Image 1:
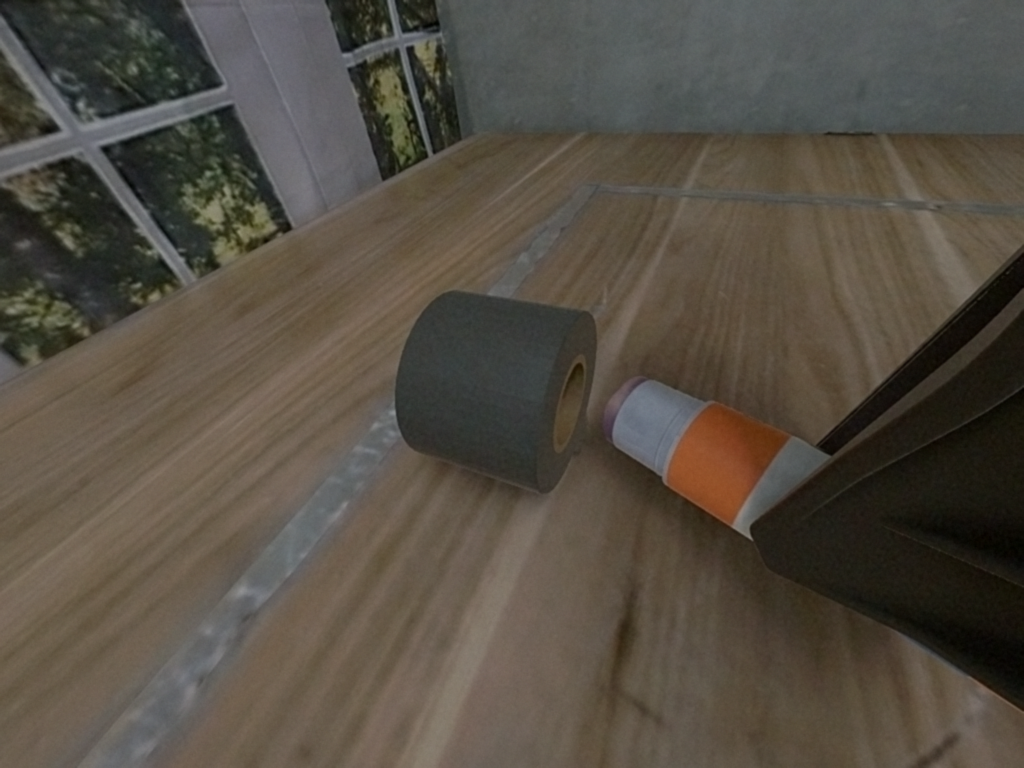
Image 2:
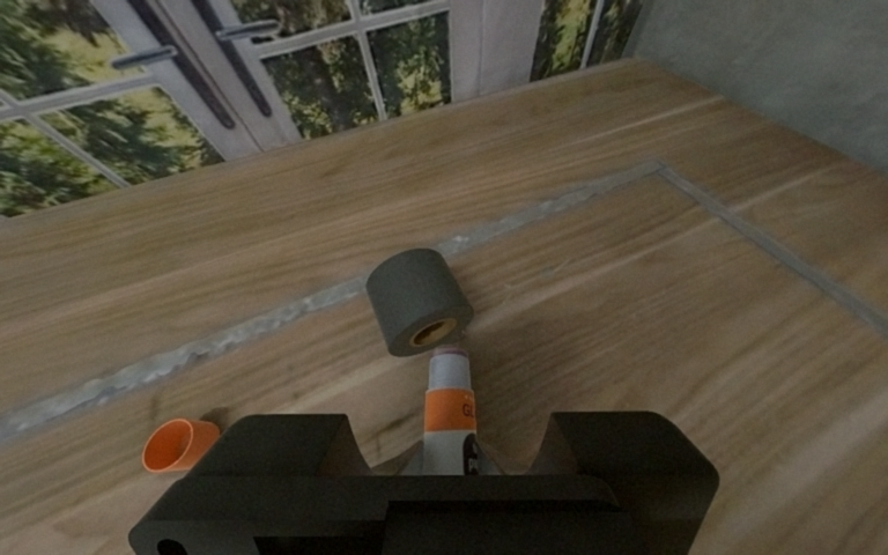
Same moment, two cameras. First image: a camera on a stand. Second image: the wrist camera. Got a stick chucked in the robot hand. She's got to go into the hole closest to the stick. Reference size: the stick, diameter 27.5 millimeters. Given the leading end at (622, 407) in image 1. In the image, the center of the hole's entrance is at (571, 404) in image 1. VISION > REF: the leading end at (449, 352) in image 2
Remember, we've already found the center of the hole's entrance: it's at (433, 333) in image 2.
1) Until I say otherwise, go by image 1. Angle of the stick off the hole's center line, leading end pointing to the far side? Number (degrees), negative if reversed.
22
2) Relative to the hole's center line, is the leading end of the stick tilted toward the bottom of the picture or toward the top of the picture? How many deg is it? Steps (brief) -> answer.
Leading end at (622, 407)
30 mm back along its center line: (710, 454)
If it were straight, that would be at (723, 431)
The difference has a component of 25.2 px toward the bottom of the picture
At about 3.49 px/mm, that's 25.2 / 3.49 = 7.2 mm
Its rear end leans asin(7.2 / 30) = 14° that way, so its leading end points toward the top of the picture
=> 14° up
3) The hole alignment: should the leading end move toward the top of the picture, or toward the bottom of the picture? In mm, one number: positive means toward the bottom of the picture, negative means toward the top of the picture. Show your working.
Leading end at (622, 407), hole at (571, 404)
Gap along the axis ≈ 16.2 mm
Pushed straight in, it lands at (574, 395)
Its miss has a component of 9.0 px toward the top of the picture
Scale that way ≈ 2.98 px/mm
Offset = 9.0 / 2.98 = 3.0 mm
=> 3.0
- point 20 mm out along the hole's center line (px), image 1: (631, 419)
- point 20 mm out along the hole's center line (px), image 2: (446, 360)
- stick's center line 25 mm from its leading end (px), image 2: (449, 394)
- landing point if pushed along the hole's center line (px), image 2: (438, 330)
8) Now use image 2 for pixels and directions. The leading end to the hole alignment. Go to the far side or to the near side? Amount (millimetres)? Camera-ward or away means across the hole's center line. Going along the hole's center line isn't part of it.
0.3 mm to the far side
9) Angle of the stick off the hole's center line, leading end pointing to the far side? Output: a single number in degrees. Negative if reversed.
9
